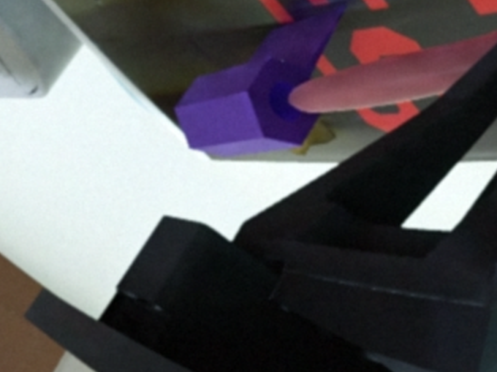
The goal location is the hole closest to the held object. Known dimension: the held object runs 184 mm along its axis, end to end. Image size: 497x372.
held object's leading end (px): (292, 100)
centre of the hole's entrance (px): (286, 101)
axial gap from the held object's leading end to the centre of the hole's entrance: 8.5 mm
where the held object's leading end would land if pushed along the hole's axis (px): (274, 104)

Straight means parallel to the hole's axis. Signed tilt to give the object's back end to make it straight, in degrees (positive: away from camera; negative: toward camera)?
+2°

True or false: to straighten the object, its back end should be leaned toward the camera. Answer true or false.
false

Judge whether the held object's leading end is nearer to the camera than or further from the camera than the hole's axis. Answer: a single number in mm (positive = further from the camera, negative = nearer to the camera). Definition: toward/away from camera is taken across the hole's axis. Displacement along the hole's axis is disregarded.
-4.4

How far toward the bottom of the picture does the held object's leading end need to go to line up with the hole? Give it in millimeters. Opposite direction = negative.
-0.2

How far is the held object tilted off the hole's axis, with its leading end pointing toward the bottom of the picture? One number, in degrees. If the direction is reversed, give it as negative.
-1
